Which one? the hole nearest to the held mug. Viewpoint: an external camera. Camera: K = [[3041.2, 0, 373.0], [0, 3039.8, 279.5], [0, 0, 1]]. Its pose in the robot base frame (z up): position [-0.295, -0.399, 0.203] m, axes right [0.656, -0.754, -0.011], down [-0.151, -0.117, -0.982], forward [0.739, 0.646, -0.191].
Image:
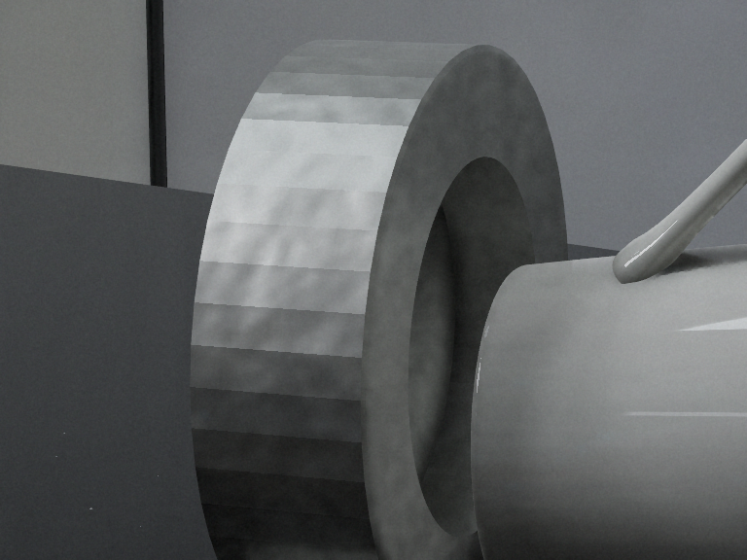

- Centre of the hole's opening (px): (476, 346)
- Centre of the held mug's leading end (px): (523, 438)
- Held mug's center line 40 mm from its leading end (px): (721, 441)
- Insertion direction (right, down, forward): [-0.93, -0.06, 0.37]
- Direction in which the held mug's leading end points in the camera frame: [-0.94, 0.01, 0.34]
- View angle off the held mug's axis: 73°
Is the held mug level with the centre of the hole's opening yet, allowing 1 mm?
No
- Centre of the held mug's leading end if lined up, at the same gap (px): (539, 351)
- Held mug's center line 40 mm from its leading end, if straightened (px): (719, 455)
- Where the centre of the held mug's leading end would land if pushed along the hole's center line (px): (459, 433)
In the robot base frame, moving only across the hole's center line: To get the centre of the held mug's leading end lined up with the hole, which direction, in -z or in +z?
+z
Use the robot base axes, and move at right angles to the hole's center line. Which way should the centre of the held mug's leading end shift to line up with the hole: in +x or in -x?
+x
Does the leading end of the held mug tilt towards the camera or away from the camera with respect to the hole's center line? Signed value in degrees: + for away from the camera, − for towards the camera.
-1
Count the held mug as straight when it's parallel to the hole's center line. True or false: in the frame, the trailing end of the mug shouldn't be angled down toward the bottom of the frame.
False
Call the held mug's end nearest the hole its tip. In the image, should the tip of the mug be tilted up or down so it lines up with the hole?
up
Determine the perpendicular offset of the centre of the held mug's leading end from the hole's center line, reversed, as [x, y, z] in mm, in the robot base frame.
[9.6, 3.3, 15.5]
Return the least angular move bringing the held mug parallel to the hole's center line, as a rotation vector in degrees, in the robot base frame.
[3, 1, -2]
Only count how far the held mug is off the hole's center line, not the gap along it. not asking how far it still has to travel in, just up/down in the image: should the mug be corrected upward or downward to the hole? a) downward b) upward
b
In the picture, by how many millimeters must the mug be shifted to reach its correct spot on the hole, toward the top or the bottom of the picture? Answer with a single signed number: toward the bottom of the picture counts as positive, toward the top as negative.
-17.5 mm
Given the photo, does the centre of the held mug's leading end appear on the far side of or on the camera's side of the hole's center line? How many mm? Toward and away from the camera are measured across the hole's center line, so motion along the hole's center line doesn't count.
Camera's side, 6.1 mm
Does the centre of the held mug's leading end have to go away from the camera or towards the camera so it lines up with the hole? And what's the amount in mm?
Away, 6.1 mm
